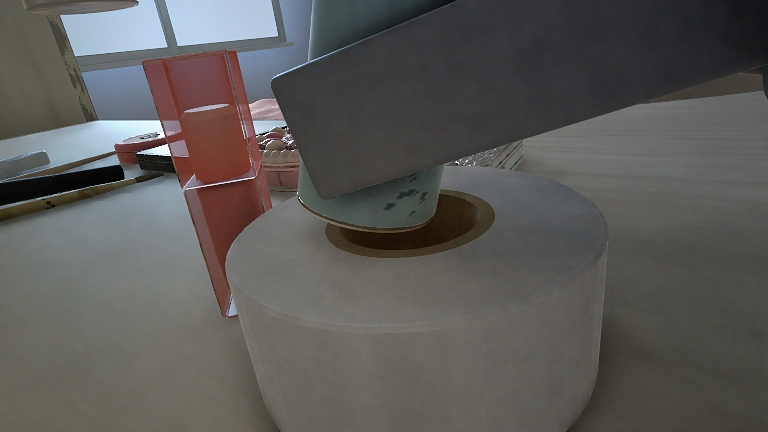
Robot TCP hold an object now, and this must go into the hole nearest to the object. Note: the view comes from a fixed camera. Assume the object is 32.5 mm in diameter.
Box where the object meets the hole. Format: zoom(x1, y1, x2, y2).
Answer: zoom(210, 0, 630, 420)
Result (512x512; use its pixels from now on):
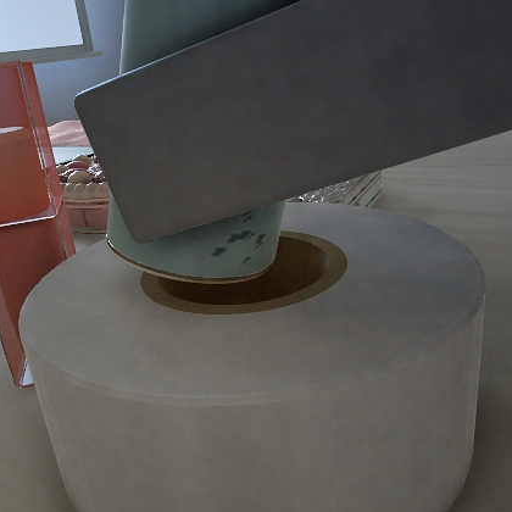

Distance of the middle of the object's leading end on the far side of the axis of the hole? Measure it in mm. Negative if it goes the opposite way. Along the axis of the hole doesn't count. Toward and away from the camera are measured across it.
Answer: 0.8

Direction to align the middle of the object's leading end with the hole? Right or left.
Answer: right

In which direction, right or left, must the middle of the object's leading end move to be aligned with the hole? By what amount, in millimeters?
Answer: right, 9.5 mm
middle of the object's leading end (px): [190, 250]
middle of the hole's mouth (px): [242, 265]
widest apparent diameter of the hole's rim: 172 px
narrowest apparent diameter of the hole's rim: 67 px
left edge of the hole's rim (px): [157, 276]
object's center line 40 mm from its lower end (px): [222, 27]
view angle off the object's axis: 69°
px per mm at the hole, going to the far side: 2.0
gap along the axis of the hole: 4.2 mm
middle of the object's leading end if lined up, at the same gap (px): [239, 245]
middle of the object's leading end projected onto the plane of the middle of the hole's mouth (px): [193, 269]
